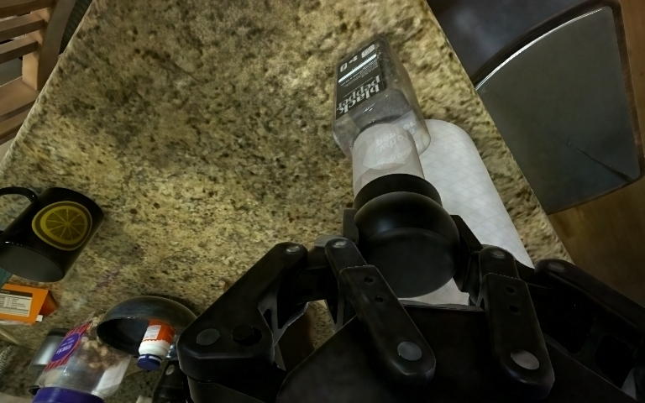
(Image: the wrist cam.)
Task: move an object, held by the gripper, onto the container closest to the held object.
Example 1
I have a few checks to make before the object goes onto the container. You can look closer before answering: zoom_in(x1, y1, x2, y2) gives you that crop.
zoom_in(280, 110, 480, 310)
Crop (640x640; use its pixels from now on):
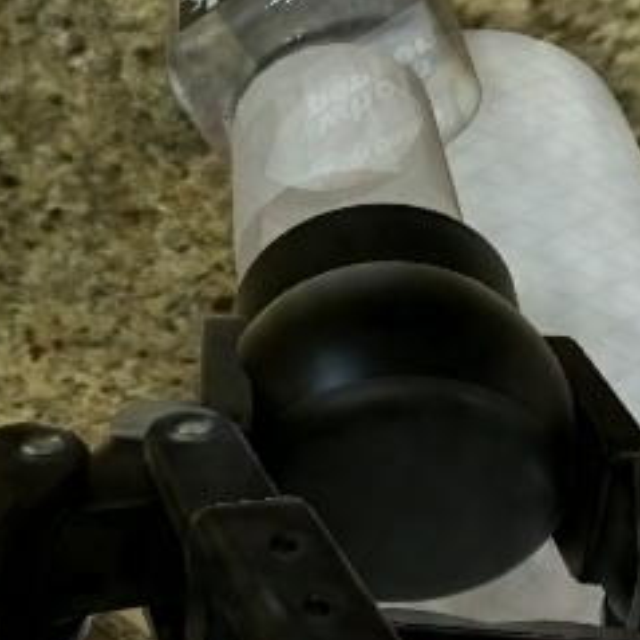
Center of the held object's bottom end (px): (371, 319)
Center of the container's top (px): (349, 261)
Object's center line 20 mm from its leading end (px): (382, 399)
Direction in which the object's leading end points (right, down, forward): [0.09, -0.61, 0.79]
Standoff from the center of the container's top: 14.7 mm
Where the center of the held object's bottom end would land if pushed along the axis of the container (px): (362, 261)
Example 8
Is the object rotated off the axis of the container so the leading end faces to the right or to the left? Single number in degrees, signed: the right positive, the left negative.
0.9
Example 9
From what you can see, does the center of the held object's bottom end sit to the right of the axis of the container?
Yes
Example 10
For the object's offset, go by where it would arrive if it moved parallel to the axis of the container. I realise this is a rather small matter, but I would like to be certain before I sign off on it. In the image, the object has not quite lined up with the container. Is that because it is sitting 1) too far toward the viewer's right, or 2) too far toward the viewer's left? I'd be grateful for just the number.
1
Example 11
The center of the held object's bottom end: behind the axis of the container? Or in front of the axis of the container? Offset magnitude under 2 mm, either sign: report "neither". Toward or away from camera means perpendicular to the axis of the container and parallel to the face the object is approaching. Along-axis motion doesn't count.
neither
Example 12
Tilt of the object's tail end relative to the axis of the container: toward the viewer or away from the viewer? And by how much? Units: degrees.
6.3° toward
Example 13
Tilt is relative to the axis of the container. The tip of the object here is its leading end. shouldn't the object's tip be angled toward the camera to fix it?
yes
